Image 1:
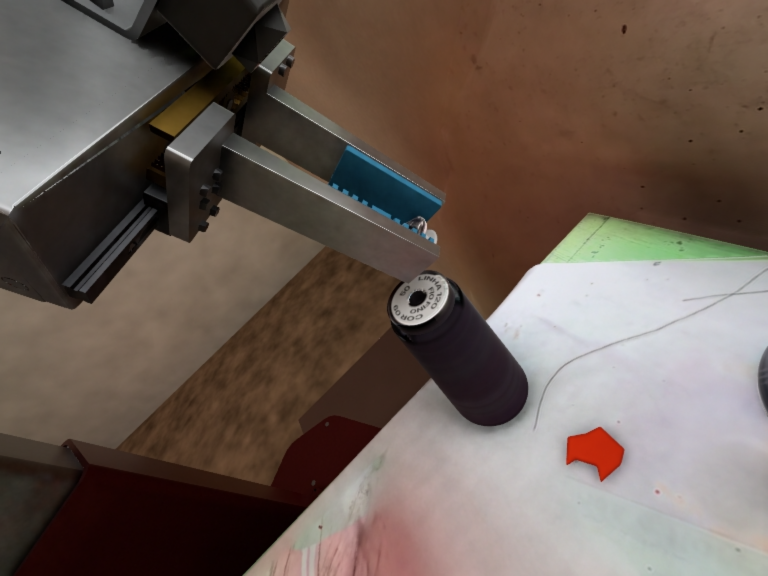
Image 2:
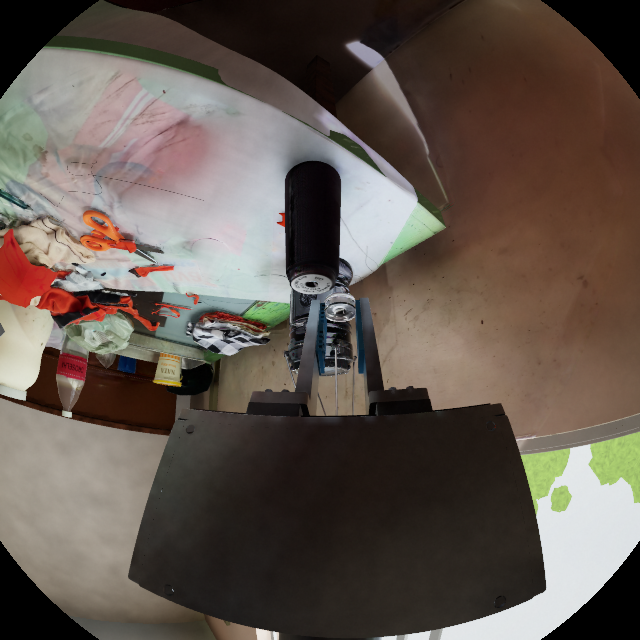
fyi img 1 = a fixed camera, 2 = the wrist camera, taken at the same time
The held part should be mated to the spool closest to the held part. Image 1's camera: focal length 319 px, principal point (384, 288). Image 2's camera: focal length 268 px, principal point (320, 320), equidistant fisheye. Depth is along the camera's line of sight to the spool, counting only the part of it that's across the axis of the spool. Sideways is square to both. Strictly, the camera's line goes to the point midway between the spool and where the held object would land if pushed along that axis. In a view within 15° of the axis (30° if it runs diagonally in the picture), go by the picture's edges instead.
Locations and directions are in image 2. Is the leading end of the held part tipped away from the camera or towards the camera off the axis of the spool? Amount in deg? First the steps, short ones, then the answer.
If it were straight, the held part would be seen about 65° from end-on
It's seen about 53° from end-on
Its back end leans 65 - 53 = 12° towards the camera, so its leading end points away from the camera
Answer: away, 12°
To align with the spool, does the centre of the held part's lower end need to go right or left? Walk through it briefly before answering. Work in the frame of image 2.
Leading end at (339, 301), spool at (312, 284)
Gap along the axis ≈ 11.9 mm
Pushed straight on, it lands at (339, 286)
Its miss has a component of 26.7 px right
Scale that way ≈ 1.44 px/mm
Offset = 26.7 / 1.44 = 18.5 mm
Answer: left
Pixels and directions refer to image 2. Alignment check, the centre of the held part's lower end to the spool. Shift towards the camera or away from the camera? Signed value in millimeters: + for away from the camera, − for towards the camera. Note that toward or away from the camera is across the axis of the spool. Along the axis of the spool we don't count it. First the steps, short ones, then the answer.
Image 2: leading end at (339, 301), spool at (312, 284)
Image 1: leading end at (418, 249), spool at (416, 297)
Let g be the gap along the axis, d the offset away from image 2's camera, and s the offset to the right in image 2
s ≈ 18.6 mm
In image 2 it looks 11.5 mm out along the axis: 0.88 g + 0.48 d - 0.03 s = 11.5
In image 1 it looks 16.6 mm out along the axis: 0.71 g - 0.47 d + 0.52 s = 16.6
Solving: g = 11.9 mm, d = 3.3 mm
Answer: -3.3
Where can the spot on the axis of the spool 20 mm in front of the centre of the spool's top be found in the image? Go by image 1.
(395, 270)
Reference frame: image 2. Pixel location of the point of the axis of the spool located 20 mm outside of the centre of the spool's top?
(312, 310)
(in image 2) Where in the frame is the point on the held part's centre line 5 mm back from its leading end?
(340, 307)
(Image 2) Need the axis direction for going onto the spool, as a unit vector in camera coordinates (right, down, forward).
[0.00, -0.93, 0.36]
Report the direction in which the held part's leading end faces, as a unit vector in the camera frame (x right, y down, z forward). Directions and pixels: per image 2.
[0.02, -0.84, 0.54]
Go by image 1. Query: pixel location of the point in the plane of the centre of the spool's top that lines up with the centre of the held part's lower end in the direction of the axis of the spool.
(429, 265)
